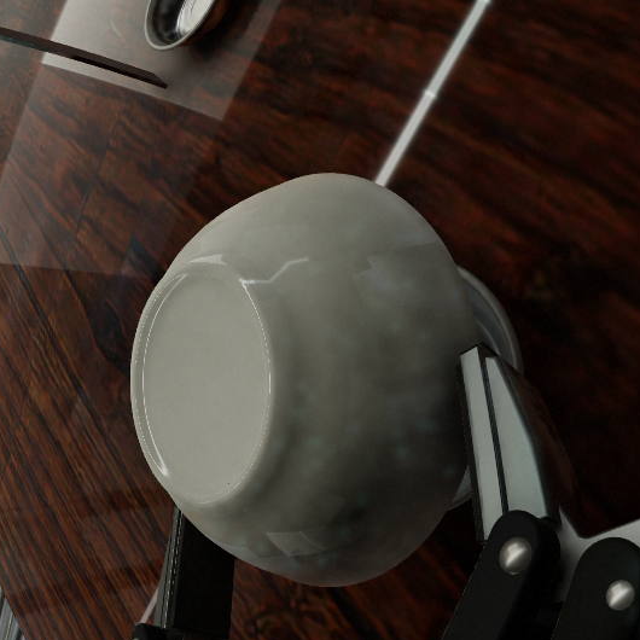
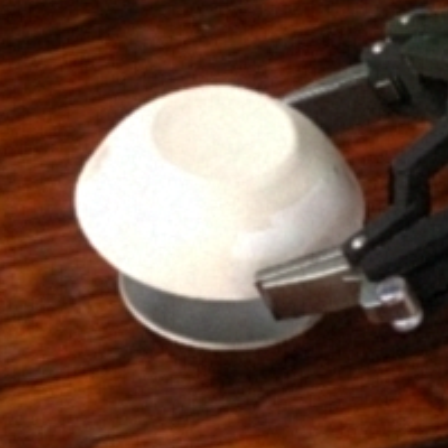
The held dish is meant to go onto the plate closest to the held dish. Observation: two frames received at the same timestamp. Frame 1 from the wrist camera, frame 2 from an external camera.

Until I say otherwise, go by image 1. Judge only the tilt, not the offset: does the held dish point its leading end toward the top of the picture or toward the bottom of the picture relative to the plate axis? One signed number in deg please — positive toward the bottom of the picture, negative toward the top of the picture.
-1.0
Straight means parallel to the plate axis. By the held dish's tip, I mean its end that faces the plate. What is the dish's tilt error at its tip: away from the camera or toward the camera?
The tip is off by 2.5° toward the camera.
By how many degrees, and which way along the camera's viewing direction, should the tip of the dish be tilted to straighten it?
2.5° away from the camera
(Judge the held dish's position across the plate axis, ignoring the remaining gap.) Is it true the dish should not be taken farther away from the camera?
Yes
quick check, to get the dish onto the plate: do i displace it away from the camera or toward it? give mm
toward the camera, 5 mm
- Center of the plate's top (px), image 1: [396, 385]
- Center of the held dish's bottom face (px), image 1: [299, 381]
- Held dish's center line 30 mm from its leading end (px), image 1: [199, 383]
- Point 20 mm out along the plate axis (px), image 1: [355, 385]
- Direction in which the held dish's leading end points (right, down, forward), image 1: [0.72, -0.06, 0.69]
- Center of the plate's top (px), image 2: [227, 277]
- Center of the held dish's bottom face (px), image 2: [219, 204]
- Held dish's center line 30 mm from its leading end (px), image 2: [221, 138]
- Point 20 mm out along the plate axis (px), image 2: [228, 233]
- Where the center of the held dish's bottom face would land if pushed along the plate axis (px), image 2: [217, 285]
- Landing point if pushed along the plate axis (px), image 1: [381, 382]
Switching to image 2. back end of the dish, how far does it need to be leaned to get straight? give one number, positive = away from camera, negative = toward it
+2.7°
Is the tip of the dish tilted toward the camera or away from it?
away
